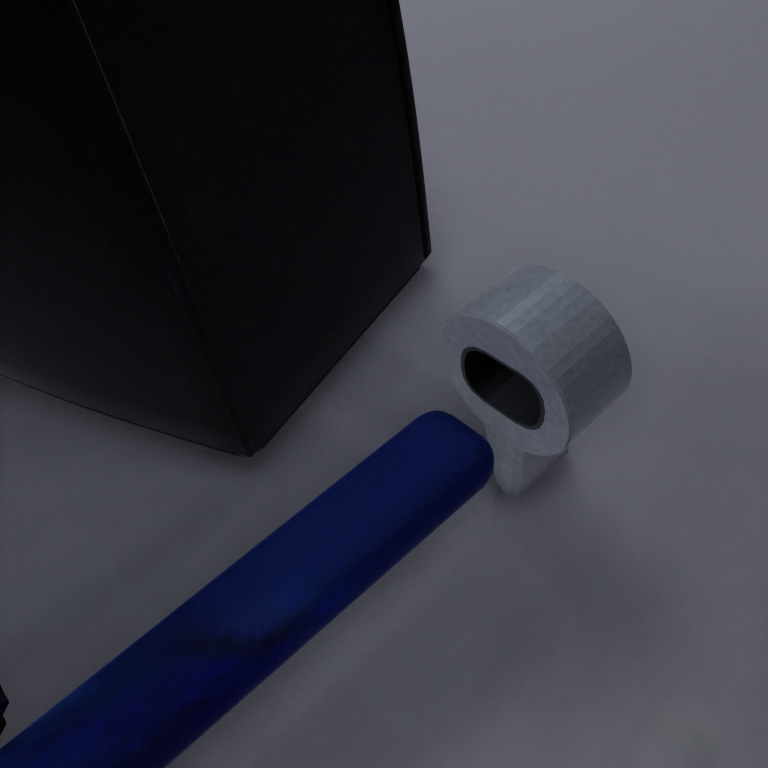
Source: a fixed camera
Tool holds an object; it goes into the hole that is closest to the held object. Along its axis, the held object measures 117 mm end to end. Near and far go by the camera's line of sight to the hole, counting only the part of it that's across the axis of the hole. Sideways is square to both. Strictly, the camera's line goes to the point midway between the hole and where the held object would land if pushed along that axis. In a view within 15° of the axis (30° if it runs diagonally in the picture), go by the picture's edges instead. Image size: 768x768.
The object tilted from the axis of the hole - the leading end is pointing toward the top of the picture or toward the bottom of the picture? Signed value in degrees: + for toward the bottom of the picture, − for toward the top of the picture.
+1

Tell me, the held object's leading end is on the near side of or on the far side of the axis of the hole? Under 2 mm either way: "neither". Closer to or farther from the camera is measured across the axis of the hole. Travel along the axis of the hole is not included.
far side

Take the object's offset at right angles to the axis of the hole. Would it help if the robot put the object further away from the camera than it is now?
No

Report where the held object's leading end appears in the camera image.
(470, 435)

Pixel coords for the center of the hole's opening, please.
(500, 388)

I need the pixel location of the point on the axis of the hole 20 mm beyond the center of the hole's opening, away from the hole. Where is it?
(427, 450)

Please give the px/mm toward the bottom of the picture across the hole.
5.2

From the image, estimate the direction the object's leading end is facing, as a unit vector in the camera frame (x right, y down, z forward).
[0.74, -0.56, 0.38]

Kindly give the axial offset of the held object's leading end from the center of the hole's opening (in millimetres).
9

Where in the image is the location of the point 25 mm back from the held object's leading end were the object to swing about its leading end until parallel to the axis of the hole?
(376, 516)

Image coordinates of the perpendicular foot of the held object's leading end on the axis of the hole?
(469, 414)
